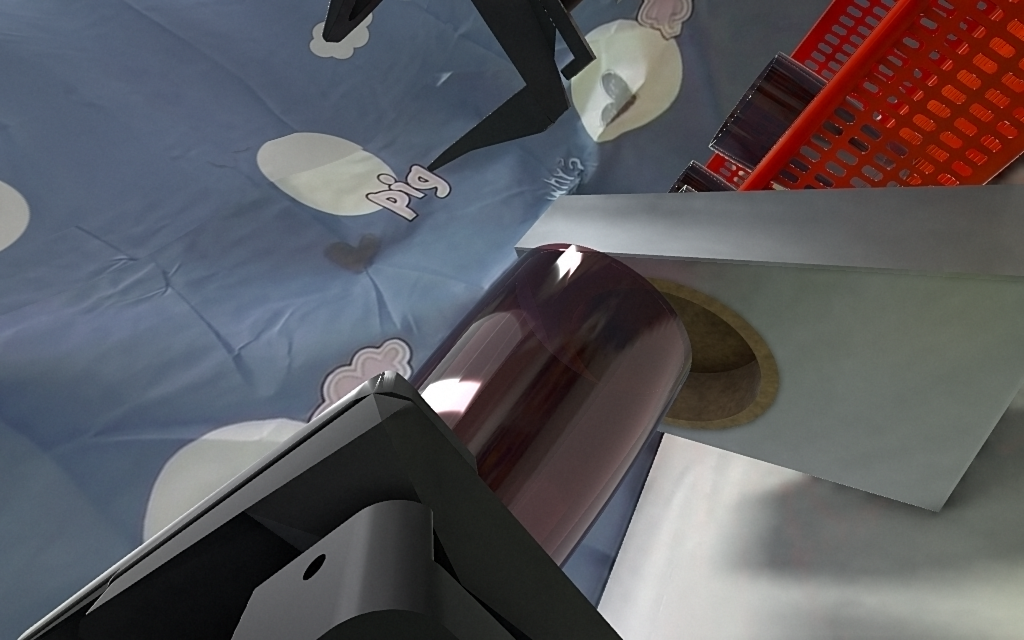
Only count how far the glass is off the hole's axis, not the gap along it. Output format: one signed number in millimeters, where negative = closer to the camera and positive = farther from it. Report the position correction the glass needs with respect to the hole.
17.8
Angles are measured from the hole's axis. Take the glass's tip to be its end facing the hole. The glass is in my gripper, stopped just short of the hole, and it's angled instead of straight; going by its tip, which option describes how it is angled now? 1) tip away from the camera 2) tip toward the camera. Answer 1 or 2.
2
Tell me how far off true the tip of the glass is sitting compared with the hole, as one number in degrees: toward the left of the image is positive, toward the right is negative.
-5°
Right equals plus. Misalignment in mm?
-27.9 mm
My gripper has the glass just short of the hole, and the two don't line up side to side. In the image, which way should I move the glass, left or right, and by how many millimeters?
Right, 27.9 mm
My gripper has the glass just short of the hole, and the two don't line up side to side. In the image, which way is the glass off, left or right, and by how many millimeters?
Left, 27.9 mm
